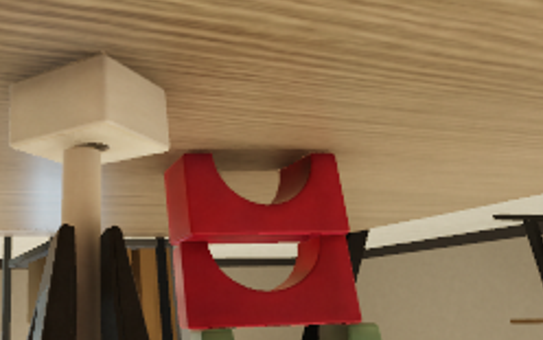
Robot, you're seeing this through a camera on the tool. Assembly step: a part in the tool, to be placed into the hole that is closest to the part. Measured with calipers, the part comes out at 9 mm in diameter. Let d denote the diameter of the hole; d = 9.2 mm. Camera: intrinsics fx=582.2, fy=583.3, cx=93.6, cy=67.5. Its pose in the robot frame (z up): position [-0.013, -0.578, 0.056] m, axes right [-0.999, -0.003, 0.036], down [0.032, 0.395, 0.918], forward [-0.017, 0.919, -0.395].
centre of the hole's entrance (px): [89, 149]
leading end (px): [81, 151]
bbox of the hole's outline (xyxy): [70, 143, 109, 154]
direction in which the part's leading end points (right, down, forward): [0.00, -0.92, 0.39]
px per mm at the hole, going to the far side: 1.1
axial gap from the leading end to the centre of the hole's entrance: 2.1 mm
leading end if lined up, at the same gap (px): [90, 157]
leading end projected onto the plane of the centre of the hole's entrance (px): [81, 142]

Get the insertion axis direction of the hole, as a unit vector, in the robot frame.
[0.00, 0.00, -1.00]

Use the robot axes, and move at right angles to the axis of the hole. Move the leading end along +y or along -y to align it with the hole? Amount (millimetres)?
5.9 mm +y

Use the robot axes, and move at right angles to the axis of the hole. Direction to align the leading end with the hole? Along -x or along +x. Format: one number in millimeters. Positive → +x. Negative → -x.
-1.9

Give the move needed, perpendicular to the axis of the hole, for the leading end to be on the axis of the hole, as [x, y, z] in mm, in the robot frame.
[-1.9, 5.9, 0.0]

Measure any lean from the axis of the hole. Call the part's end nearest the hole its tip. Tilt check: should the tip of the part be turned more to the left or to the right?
left

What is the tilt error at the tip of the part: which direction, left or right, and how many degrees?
Right, 2.0°

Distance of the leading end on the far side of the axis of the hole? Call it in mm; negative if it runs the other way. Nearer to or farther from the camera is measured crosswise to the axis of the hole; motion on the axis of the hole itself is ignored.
-5.9
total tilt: 2.0 deg
